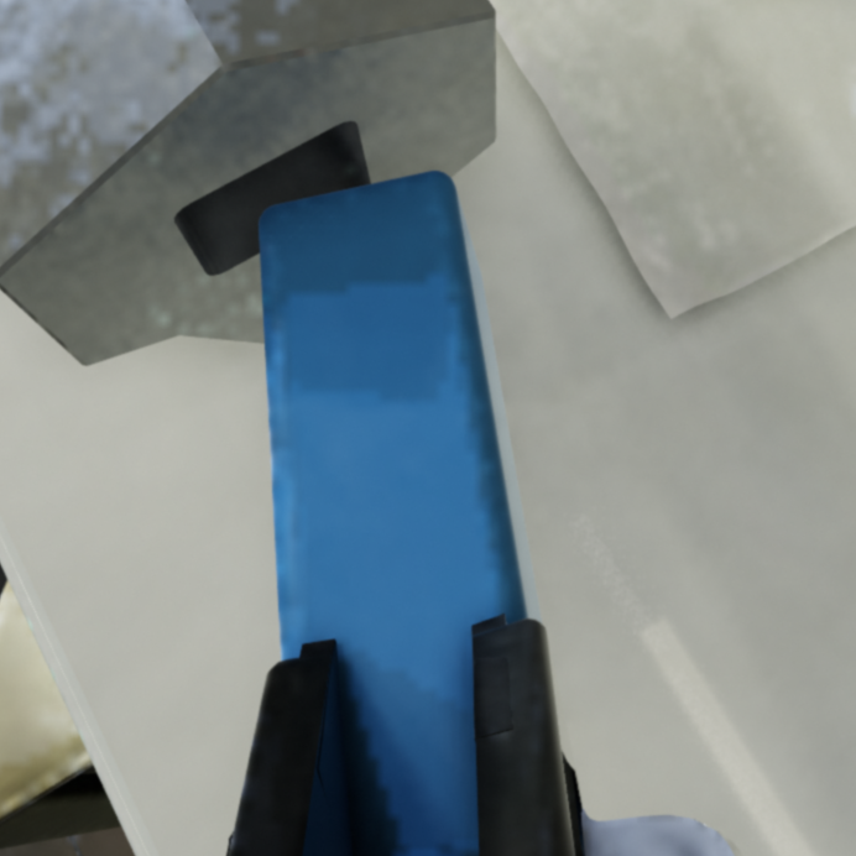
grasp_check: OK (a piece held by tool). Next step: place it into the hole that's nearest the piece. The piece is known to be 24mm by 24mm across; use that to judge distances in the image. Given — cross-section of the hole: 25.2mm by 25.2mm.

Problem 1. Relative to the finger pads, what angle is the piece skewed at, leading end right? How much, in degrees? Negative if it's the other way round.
-1

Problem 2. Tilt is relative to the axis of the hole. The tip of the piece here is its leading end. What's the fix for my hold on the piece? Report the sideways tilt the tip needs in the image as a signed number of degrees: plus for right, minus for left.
-20°

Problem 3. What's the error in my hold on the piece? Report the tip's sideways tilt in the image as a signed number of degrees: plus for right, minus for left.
20°

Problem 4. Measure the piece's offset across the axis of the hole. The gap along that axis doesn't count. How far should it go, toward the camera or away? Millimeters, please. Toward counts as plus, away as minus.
-3 mm

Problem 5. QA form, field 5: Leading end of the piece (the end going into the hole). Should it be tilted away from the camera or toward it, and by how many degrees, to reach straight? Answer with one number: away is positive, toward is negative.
-19°

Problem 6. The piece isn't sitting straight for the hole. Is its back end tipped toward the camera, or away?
Toward

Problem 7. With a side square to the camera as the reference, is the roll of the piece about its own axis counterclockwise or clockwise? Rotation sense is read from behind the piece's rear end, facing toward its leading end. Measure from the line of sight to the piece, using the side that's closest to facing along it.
Counterclockwise

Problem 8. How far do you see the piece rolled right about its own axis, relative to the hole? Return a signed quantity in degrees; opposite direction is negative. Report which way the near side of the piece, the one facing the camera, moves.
-3

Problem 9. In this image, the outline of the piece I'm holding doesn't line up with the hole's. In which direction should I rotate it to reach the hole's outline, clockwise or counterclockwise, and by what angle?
Clockwise, 3°.

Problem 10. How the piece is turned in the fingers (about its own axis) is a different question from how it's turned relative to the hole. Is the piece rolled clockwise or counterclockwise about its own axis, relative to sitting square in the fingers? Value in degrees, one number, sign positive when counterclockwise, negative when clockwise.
+2

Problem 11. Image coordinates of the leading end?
[373, 236]

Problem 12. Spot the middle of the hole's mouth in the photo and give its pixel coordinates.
[279, 201]

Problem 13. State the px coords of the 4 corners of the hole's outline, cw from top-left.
[169, 214], [355, 115], [372, 191], [210, 280]

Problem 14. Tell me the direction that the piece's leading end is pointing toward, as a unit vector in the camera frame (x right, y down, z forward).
[-0.16, -0.76, 0.63]

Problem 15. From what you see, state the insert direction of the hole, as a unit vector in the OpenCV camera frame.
[-0.52, -0.79, 0.32]

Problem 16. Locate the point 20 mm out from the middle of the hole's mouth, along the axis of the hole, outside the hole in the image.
[353, 329]

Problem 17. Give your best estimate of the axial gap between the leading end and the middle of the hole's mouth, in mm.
12

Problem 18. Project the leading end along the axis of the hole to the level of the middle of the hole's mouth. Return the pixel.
[327, 161]
